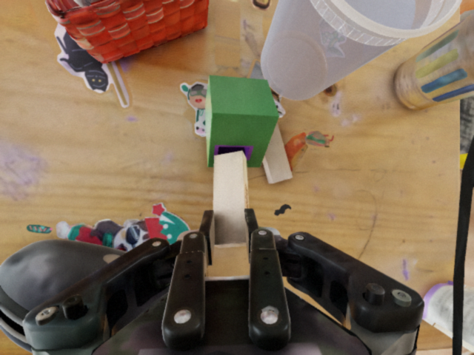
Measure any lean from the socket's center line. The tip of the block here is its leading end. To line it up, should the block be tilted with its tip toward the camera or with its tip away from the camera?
Tilt it 9° with its tip away from the camera.
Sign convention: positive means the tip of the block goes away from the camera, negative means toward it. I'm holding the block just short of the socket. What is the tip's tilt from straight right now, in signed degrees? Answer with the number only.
-9
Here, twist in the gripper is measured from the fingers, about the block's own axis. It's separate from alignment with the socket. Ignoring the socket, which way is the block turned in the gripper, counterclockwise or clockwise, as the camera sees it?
It's turned counterclockwise in the gripper.
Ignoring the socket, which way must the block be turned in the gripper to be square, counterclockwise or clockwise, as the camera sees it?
It must be turned clockwise in the gripper.
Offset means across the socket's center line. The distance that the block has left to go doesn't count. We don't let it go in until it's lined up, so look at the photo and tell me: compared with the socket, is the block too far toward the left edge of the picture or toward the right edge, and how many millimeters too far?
Toward the left edge, 2.7 mm
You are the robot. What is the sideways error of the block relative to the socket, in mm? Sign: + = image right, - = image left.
-2.7 mm
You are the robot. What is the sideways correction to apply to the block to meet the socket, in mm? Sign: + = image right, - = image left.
+2.7 mm
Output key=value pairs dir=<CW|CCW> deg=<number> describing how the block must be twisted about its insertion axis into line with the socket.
dir=CW deg=25
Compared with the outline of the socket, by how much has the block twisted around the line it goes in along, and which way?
Anticlockwise, 25°.
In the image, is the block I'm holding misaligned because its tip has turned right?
Yes
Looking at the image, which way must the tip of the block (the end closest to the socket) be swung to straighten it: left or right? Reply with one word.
left
